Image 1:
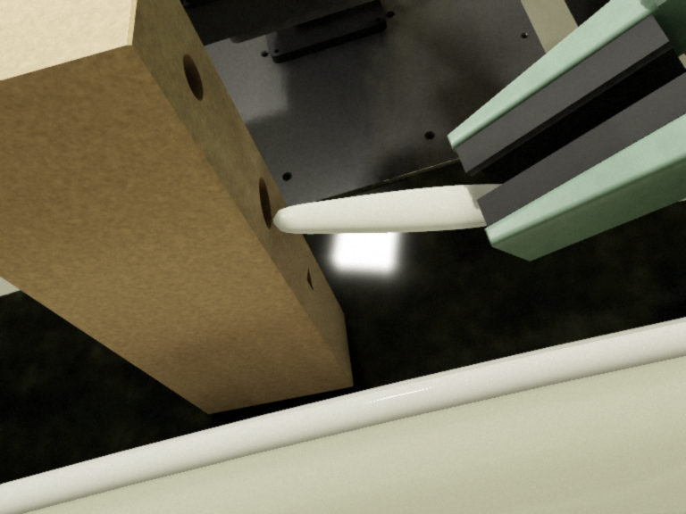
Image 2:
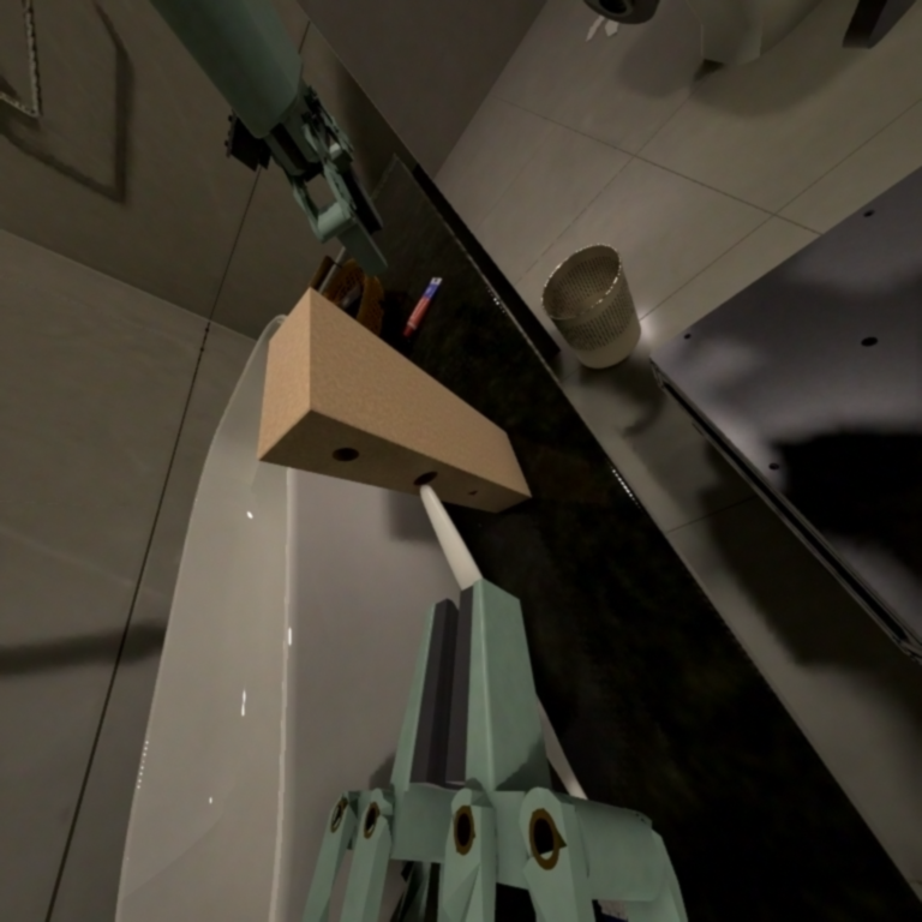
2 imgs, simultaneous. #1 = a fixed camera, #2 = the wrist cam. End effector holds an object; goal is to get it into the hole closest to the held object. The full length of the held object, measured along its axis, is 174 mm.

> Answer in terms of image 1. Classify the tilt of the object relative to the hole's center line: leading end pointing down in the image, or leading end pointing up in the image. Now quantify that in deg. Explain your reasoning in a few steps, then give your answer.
Leading end at (273, 221)
50 mm back along its center line: (465, 206)
If it were straight, that would be at (477, 173)
The difference has a component of 31.5 px down in the image
At about 4.05 px/mm, that's 31.5 / 4.05 = 7.8 mm
Its back end leans asin(7.8 / 50) = 9° that way, so its leading end points up in the image
=> up, 9 degrees
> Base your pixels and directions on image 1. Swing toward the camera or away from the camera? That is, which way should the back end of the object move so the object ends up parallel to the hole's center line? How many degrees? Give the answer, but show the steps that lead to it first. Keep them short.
If it were straight, the object would be seen about 77° from end-on
It's seen about 94° from end-on
Its back end leans 94 - 77 = 17° away from the camera, so its leading end points toward the camera
=> toward, 17 degrees
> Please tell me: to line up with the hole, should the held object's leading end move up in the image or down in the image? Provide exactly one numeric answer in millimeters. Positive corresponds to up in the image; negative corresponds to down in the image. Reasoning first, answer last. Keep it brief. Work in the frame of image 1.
Leading end at (273, 221), hole at (265, 202)
Gap along the axis ≈ 1.0 mm
Pushed straight in, it lands at (269, 222)
Its miss has a component of 20.0 px down in the image
Scale that way ≈ 4.1 px/mm
Offset = 20.0 / 4.1 = 4.9 mm
=> +4.9
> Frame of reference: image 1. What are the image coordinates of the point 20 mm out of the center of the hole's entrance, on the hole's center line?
(344, 183)
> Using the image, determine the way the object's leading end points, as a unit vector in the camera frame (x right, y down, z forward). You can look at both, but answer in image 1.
[-0.98, 0.09, -0.18]
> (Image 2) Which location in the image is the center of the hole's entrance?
(425, 478)
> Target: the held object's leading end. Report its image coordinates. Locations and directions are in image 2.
(423, 485)
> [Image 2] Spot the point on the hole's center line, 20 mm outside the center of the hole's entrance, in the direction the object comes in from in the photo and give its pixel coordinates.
(434, 520)
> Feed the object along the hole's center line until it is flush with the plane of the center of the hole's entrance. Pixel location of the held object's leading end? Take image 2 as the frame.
(422, 483)
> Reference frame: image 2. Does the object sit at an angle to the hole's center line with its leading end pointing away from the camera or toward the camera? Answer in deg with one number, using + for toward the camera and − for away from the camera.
+13
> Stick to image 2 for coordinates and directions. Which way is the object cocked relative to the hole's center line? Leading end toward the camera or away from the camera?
toward
